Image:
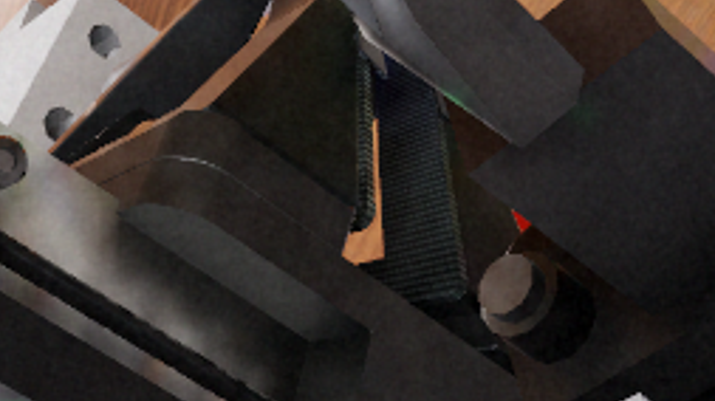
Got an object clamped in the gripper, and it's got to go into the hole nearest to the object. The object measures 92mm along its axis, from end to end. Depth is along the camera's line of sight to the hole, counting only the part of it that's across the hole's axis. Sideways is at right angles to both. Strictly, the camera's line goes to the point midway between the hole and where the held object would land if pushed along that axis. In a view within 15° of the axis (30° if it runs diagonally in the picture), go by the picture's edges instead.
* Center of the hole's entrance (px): (61, 125)
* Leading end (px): (105, 91)
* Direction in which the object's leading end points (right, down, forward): [-0.56, 0.36, 0.75]
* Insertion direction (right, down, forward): [-0.56, 0.33, 0.76]
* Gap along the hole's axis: 13 mm
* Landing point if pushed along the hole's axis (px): (79, 105)

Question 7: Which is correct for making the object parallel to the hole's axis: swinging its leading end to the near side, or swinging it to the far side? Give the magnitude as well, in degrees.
Unclear from this view: probably between 31 degrees to the near side and 14 degrees to the far side. I'd look again from closer, or from another side.

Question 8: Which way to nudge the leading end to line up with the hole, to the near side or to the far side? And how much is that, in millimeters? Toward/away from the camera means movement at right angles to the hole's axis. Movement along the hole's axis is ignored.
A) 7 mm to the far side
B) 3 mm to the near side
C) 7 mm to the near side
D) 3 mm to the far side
C

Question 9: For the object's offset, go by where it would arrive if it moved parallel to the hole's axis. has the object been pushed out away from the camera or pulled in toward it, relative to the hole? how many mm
pushed out away from the camera, 7 mm

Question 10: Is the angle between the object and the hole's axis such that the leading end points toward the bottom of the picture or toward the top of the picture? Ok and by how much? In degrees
Unclear from this view: somewhere between 31 degrees up and 15 degrees down. I'd look again from closer, or from another side.
